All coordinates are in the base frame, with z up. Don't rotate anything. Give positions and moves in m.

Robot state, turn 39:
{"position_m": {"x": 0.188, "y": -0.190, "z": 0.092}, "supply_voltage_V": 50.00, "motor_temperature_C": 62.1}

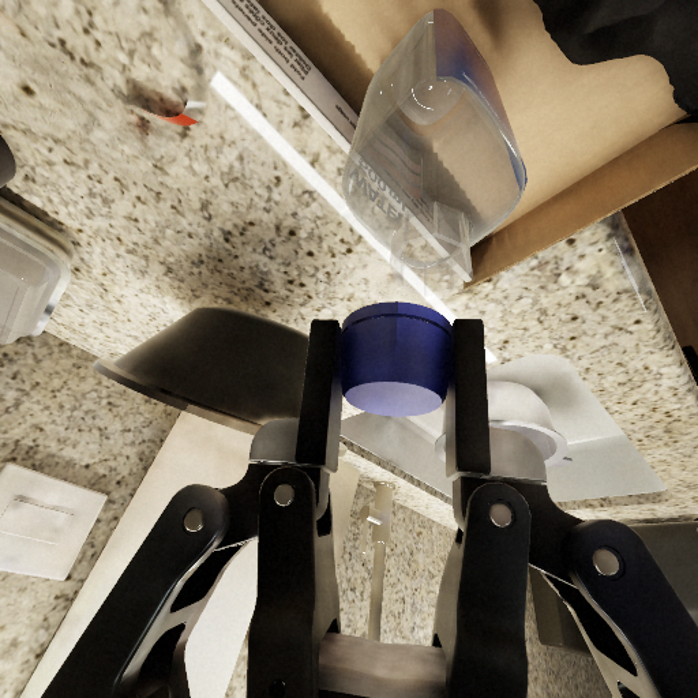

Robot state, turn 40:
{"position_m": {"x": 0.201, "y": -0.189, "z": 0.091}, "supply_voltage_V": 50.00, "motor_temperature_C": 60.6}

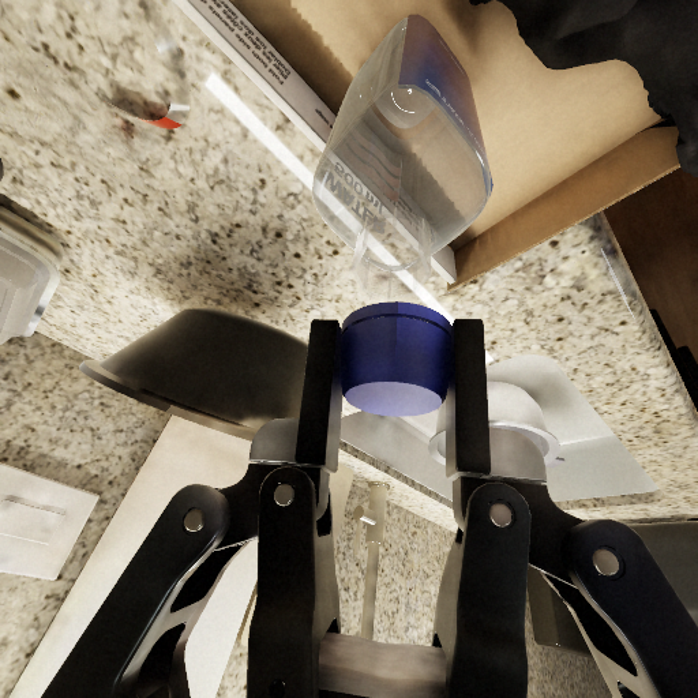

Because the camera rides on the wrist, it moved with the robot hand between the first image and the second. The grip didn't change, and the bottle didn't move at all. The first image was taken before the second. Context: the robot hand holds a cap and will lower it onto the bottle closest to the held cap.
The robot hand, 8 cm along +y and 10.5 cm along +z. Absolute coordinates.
{"x": 0.201, "y": -0.109, "z": 0.196}
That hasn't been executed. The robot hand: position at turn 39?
{"x": 0.188, "y": -0.190, "z": 0.092}
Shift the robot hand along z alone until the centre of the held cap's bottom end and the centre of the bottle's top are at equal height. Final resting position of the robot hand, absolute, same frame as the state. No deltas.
{"x": 0.201, "y": -0.189, "z": 0.067}
